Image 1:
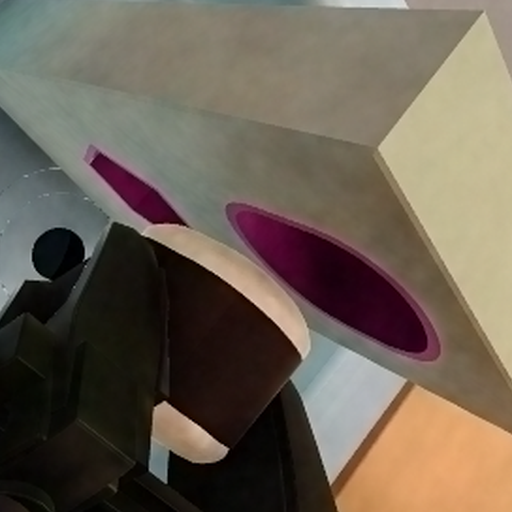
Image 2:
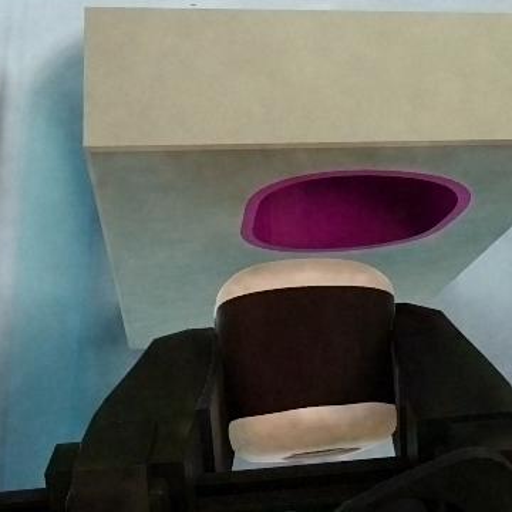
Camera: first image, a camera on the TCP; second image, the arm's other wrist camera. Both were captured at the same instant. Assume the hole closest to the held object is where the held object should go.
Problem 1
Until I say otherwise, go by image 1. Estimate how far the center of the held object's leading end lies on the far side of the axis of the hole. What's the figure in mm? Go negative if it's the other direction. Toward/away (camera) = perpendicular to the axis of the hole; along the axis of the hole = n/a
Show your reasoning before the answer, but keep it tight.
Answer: Image 1: leading end at [241, 270], hole at [329, 282]
Image 2: leading end at [297, 275], hole at [351, 215]
Let g be the gap along the axis, d the offset away from image 1's camera, and s the offset to the right in image 1
s ≈ -14.5 mm
In image 1 it looks 8.2 mm out along the axis: 0.96 g + 0.26 d + 0.01 s = 8.2
In image 2 it looks -11.5 mm across the axis (right is positive): 0.54 d + 0.84 s = -11.5
Solving: g = 8.4 mm, d = 1.3 mm
Final answer: +1.3

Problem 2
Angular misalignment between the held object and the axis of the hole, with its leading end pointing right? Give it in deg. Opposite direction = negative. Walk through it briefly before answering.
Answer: Leading end at [241, 270]
20 mm back along its center line: [175, 355]
If it were straight, that would be at [174, 354]
The difference has a component of 1.0 px right
At about 5.48 px/mm, that's 1.0 / 5.48 = 0.2 mm
Its rear end leans asin(0.2 / 20) = 1° that way, so its leading end points left
Final answer: -1

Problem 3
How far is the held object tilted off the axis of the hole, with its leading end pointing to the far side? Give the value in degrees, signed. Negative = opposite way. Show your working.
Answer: If it were straight, the held object would be seen about 78° from end-on
It's seen about 79° from end-on
Its rear end leans 79 - 78 = 1° to the far side, so its leading end points to the near side
Final answer: -1

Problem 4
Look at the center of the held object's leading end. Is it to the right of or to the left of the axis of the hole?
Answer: Left

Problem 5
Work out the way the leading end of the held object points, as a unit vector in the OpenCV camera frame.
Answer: [0.61, -0.76, 0.23]

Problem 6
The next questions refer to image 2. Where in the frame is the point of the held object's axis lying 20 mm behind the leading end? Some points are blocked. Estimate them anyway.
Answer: [306, 379]

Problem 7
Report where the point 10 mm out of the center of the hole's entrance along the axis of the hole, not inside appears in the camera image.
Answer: [355, 266]

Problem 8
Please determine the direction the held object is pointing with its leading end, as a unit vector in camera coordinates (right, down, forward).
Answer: [-0.11, -0.93, 0.34]

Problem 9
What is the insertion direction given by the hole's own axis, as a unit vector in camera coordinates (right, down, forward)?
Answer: [-0.10, -0.93, 0.34]

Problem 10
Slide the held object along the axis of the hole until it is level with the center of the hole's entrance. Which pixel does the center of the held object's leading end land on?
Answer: [294, 234]

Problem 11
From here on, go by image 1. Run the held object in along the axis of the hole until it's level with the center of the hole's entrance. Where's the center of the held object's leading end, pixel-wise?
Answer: [268, 237]
